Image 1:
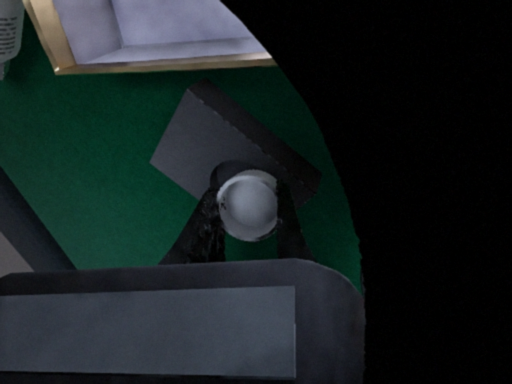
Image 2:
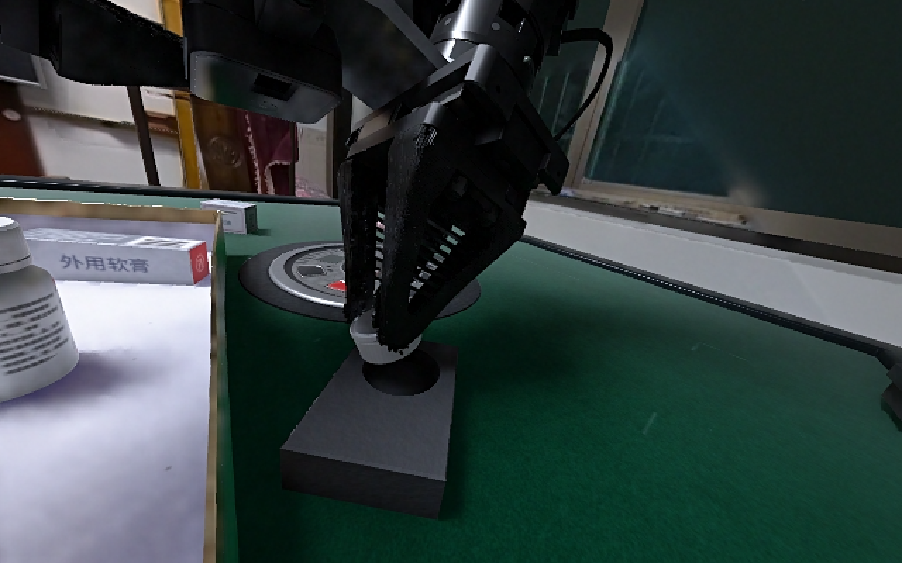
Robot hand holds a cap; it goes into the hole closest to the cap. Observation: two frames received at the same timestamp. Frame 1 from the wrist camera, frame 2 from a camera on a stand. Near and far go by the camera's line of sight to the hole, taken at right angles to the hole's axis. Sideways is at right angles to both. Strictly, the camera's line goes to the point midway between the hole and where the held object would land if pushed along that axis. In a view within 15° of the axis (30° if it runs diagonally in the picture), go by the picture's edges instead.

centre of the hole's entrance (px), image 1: (241, 190)
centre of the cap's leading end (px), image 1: (254, 199)
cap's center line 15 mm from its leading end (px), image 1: (248, 209)
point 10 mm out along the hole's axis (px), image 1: (234, 202)
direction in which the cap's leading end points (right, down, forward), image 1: [0.17, -0.26, 0.95]
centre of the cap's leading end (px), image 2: (392, 344)
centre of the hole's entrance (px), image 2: (402, 368)
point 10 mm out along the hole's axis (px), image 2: (404, 350)
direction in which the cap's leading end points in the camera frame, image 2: [0.21, 0.90, 0.39]
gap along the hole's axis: 0.007 m
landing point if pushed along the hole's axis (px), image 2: (390, 356)
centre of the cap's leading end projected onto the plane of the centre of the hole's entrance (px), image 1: (259, 190)

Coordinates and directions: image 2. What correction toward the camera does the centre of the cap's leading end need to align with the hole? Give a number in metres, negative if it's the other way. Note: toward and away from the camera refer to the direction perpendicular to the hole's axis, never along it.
0.008

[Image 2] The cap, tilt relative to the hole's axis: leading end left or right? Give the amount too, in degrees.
right, 22.0 degrees

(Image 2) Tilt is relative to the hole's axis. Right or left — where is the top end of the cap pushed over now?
It is pushed over to the left.

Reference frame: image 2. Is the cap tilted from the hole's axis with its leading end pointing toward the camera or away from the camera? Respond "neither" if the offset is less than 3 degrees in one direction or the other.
neither

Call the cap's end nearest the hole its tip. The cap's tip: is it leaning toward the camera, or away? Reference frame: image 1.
away

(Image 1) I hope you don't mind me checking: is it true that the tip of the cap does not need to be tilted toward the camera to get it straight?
No
